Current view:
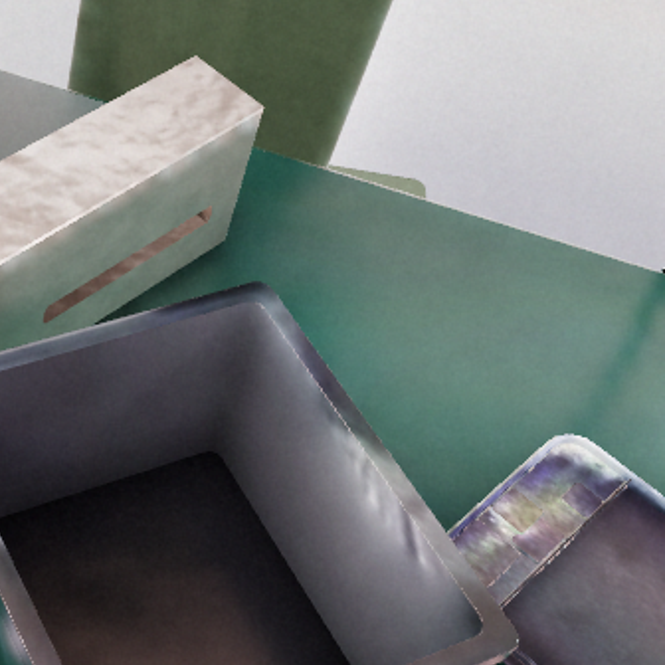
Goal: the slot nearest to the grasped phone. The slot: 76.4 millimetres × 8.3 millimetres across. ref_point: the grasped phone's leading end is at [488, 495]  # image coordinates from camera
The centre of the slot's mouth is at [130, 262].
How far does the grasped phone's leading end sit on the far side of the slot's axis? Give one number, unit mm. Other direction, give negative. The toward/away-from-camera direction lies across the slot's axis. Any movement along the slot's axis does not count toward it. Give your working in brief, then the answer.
Leading end at [488, 495], slot at [130, 262]
Gap along the axis ≈ 132.4 mm
Pushed straight in, it lands at [169, 227]
Its miss has a component of 6.5 px farther from the camera
Scale that way ≈ 1.28 px/mm
Offset = 6.5 / 1.28 = 5.1 mm
Answer: 5.1

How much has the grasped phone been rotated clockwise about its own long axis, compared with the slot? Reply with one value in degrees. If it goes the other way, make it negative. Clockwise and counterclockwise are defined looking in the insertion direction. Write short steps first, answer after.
Across its leading end, its midline runs from [416, 560] to [555, 435]
Matched to the slot, that would run from [417, 560] to [554, 436]
So it's rolled about 1° counterclockwise
Answer: -1

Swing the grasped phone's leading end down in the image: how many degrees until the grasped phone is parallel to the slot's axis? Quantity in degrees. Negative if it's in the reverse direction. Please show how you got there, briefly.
Leading end at [488, 495]
50 mm back along its center line: [637, 617]
If it were straight, that would be at [635, 619]
The difference has a component of 3.1 px up in the image
At about 3.79 px/mm, that's 3.1 / 3.79 = 0.8 mm
Its back end leans asin(0.8 / 50) = 1° that way, so its leading end points down in the image
Answer: -1

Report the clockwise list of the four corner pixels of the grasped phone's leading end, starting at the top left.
[421, 554], [560, 428], [550, 442], [412, 567]

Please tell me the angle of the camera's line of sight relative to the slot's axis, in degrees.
65

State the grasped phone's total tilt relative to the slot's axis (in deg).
1
